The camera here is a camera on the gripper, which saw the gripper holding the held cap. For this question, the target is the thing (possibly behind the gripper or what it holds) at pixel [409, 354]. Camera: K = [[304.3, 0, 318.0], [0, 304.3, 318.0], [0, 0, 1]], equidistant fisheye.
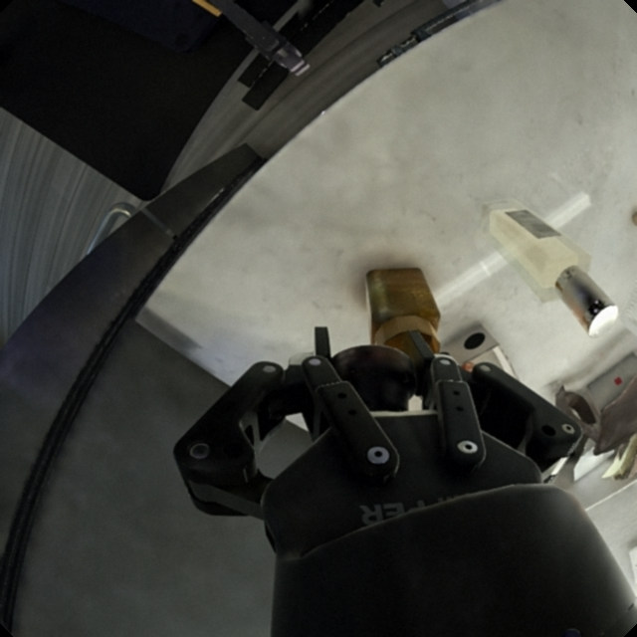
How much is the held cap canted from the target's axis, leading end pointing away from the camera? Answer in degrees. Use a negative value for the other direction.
-3

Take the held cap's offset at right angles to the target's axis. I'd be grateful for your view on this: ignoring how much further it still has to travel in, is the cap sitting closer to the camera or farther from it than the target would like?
closer

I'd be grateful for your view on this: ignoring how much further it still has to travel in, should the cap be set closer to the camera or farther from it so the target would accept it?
farther

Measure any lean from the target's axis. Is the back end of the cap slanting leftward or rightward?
It slants leftward.

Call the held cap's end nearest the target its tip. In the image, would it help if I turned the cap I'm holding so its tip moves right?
No

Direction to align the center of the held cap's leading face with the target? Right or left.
right

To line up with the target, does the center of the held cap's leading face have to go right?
yes
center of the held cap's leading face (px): [369, 369]
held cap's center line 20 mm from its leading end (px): [370, 403]
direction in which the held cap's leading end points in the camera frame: [0.07, -0.69, 0.72]
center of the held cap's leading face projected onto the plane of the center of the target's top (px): [365, 343]
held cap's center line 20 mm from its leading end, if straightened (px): [372, 401]
